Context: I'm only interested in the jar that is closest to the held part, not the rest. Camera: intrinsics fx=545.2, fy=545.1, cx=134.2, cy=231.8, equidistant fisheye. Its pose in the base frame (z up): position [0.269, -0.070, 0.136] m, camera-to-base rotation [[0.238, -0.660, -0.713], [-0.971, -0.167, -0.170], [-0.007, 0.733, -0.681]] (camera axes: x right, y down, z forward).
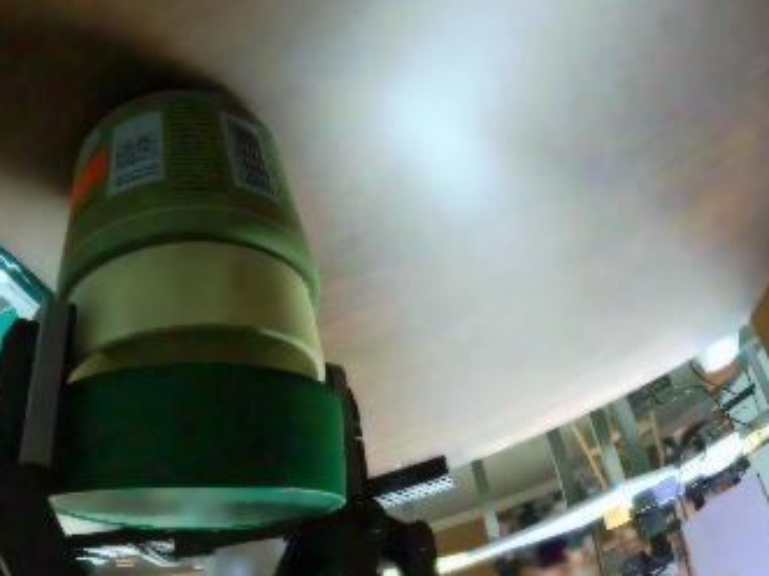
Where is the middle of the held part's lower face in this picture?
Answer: (193, 420)

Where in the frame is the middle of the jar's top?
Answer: (193, 395)

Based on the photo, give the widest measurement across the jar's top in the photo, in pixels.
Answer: 265

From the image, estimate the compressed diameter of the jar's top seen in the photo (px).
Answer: 117

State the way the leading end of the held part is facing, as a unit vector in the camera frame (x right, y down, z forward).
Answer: [0.05, -0.79, 0.61]

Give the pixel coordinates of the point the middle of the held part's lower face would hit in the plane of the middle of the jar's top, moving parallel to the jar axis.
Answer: (192, 403)

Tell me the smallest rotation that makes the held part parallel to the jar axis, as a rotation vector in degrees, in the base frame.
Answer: [1, 6, 0]

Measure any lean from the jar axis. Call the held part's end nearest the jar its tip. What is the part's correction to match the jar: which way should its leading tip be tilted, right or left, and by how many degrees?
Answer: Left, 3 degrees

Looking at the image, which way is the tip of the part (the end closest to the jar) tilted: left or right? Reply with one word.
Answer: right

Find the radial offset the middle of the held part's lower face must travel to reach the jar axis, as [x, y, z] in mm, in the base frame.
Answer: [3.9, 1.2, 0.0]

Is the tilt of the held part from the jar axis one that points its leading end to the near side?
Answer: Yes

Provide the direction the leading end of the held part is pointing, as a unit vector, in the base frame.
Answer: [0.10, -0.02, -0.99]

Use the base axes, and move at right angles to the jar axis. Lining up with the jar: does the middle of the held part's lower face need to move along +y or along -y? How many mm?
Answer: 1.2 mm +y

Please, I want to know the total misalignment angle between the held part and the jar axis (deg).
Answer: 6
